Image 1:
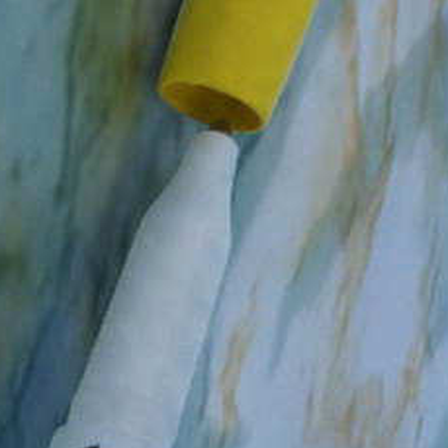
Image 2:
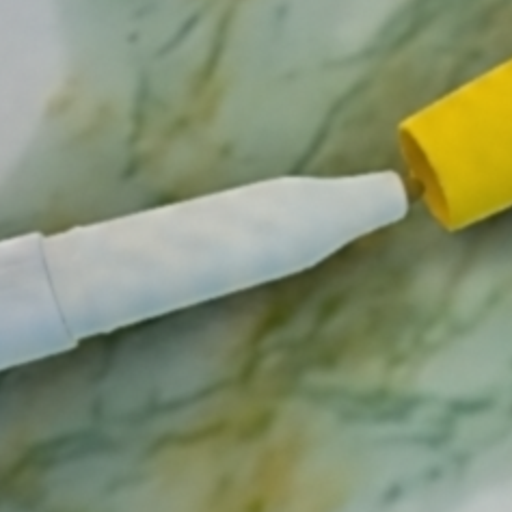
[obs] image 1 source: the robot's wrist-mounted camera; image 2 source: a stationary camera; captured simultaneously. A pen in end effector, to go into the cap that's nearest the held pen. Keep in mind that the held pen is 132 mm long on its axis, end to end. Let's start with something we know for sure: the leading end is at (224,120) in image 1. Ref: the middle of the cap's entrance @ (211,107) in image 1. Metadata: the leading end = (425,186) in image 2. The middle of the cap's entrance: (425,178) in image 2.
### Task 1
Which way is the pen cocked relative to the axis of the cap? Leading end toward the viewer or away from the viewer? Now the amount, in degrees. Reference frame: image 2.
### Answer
Away, 3 deg
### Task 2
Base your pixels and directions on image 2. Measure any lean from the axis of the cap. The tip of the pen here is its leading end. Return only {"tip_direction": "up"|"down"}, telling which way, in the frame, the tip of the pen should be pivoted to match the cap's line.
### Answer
{"tip_direction": "up"}
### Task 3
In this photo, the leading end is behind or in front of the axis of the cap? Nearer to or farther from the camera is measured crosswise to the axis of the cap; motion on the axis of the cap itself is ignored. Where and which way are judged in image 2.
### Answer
In front
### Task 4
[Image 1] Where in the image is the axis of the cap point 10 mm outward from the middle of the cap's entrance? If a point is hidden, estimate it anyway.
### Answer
(174,207)
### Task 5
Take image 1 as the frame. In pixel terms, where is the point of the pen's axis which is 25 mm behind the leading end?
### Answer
(141,366)
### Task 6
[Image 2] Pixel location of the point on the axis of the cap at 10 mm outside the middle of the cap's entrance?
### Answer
(326,229)
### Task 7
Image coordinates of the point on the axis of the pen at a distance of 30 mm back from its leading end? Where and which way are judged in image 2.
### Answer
(90,280)
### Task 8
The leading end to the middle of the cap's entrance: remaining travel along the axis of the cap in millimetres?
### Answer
0.6 mm
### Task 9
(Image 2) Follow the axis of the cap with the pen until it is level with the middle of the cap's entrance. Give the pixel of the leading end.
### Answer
(431,183)
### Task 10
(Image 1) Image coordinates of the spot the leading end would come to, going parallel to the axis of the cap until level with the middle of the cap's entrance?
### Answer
(226,114)
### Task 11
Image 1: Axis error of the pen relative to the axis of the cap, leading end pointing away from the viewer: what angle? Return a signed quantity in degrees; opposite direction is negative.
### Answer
11
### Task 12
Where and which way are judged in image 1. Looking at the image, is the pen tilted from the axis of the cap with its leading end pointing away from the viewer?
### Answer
Yes
